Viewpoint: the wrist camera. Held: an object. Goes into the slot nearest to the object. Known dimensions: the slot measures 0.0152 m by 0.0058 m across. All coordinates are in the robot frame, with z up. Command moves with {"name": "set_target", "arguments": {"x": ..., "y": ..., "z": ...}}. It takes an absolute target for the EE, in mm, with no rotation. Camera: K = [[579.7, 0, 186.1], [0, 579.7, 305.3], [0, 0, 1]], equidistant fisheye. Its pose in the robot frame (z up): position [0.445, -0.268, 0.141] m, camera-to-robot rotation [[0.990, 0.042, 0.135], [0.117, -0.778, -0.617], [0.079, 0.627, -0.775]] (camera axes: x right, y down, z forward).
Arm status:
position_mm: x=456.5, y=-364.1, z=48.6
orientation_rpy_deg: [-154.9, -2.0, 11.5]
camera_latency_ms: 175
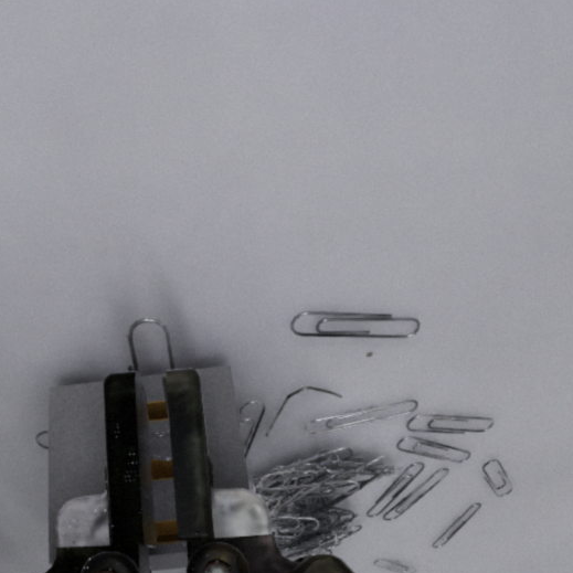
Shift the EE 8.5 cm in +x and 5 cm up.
{"name": "set_target", "arguments": {"x": 541.5, "y": -364.1, "z": 98.6}}
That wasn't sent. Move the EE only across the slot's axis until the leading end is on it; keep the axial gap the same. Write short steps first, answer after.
Now at x=456.5, y=-364.1, z=48.6
Move by x=-0.7, y=0.5, z=-2.6
x: 456.5 - 0.7 = 455.8
y: -364.1 + 0.5 = -363.6
z: 48.6 - 2.6 = 46.0
So: {"name": "set_target", "arguments": {"x": 455.8, "y": -363.6, "z": 46.0}}
